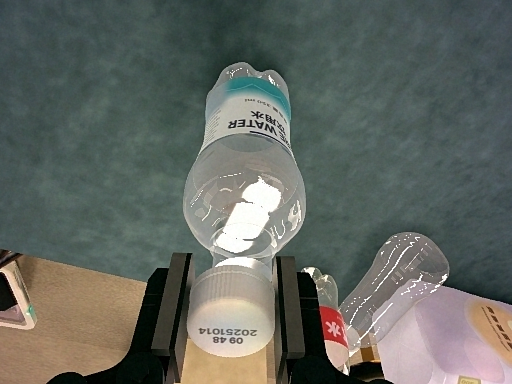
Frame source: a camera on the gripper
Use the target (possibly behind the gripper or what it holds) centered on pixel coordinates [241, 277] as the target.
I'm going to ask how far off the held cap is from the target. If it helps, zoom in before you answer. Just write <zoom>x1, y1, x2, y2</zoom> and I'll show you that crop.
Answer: <zoom>130, 170, 330, 370</zoom>
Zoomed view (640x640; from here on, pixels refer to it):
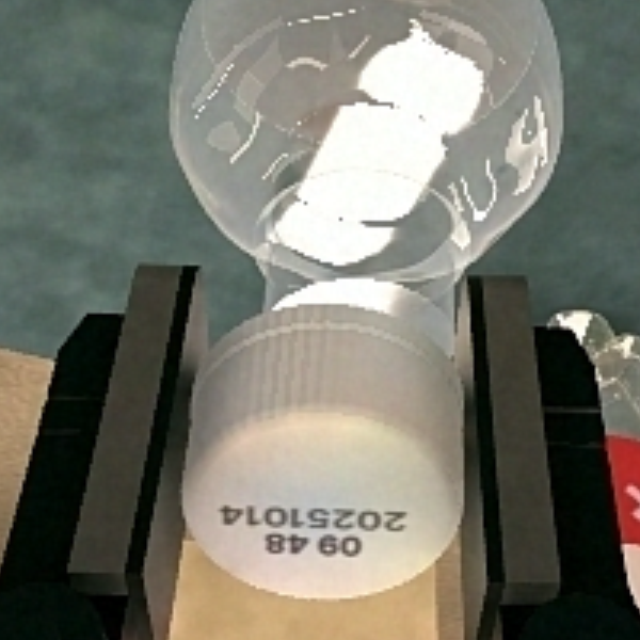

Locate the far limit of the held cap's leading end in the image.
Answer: (325, 498)

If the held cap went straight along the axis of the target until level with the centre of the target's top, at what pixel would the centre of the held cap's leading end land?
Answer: (335, 287)

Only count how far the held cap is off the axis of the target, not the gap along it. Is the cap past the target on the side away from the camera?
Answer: No

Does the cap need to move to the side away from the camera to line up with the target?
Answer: Yes

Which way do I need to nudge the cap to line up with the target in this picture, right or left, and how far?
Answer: Right, 3 mm

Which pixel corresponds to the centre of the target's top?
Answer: (357, 342)

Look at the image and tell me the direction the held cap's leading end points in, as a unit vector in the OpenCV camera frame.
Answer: [-0.01, -0.51, 0.86]

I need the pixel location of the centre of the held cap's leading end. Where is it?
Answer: (328, 405)

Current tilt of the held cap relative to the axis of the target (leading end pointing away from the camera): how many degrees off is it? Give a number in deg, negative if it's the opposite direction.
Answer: +9

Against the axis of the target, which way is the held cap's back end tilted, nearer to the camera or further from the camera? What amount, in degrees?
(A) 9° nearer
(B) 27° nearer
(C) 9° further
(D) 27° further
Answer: A
